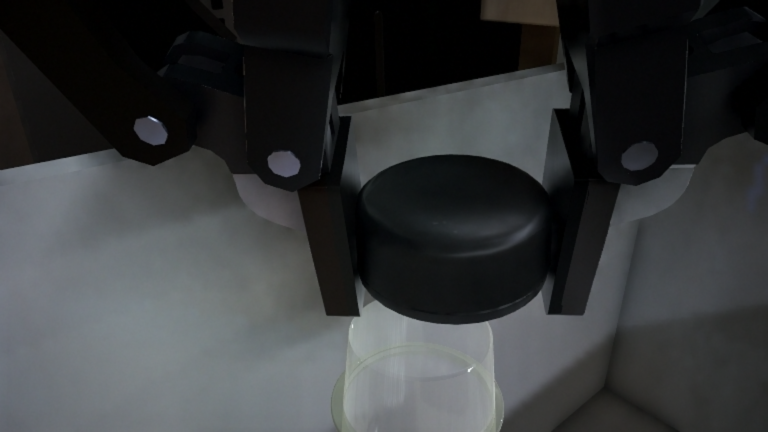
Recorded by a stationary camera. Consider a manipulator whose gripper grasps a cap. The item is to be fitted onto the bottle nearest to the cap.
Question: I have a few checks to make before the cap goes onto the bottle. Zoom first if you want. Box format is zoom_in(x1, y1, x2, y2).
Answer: zoom_in(240, 70, 600, 430)
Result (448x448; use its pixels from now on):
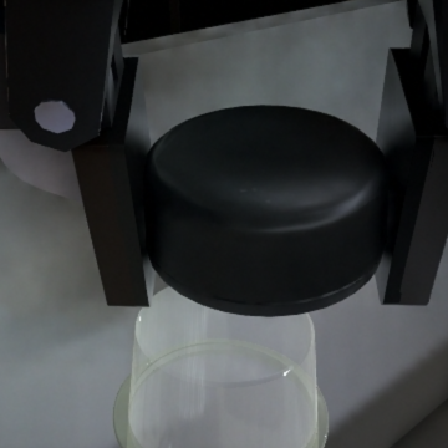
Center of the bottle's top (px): [224, 322]
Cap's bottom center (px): [262, 236]
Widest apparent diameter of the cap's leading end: 238 px
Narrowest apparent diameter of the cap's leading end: 144 px
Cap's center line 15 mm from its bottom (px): [262, 160]
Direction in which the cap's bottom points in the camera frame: [0.07, 0.84, 0.54]
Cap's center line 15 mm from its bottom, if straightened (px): [265, 154]
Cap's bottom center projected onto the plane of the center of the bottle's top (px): [258, 304]

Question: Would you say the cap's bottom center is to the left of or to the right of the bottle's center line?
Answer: Right

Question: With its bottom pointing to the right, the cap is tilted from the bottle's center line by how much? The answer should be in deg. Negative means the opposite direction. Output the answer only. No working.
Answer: 2

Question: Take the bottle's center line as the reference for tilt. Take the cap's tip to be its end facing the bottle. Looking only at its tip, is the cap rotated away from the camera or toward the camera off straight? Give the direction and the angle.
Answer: Away from the camera, 7°

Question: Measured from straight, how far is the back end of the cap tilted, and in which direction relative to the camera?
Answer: 7°, toward the camera

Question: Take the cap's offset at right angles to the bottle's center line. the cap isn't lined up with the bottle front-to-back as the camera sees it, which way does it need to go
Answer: forward, toward the camera
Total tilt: 8 degrees
